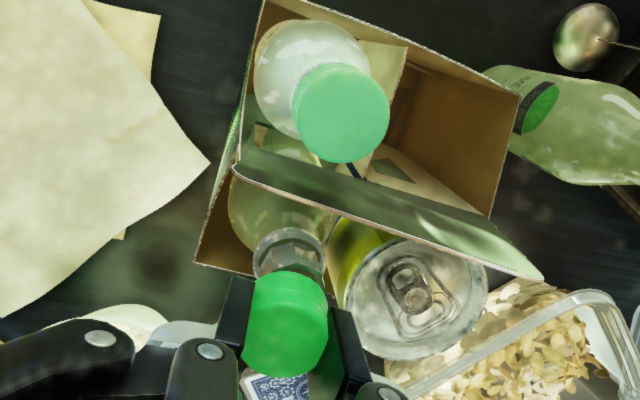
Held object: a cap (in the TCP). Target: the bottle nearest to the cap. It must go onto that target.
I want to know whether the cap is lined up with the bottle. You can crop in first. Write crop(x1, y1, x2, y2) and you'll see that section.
crop(210, 230, 350, 370)
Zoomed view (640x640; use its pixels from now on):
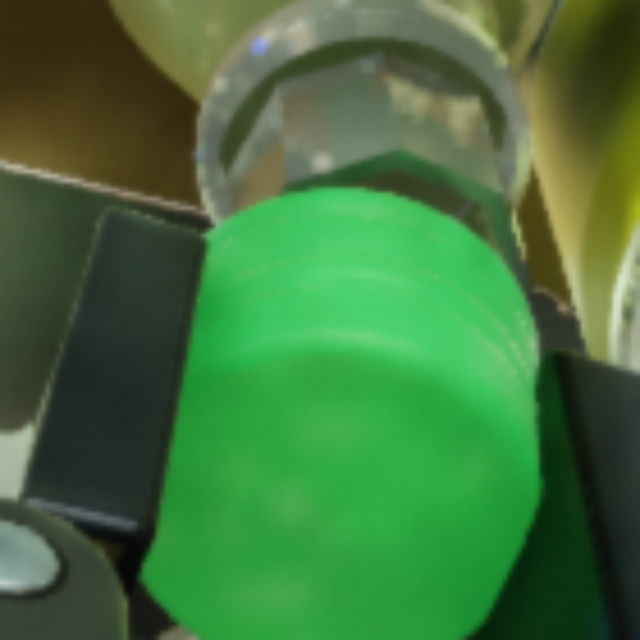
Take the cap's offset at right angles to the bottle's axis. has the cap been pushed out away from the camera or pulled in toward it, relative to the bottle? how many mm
pushed out away from the camera, 2.2 mm
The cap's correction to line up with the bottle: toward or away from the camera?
Toward
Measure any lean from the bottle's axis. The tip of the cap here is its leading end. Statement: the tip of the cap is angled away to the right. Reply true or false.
true
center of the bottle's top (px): (383, 282)
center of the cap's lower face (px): (344, 342)
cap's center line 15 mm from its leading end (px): (331, 486)
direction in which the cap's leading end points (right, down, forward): [-0.02, -0.37, 0.93]
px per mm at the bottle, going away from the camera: 12.4
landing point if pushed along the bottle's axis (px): (341, 315)
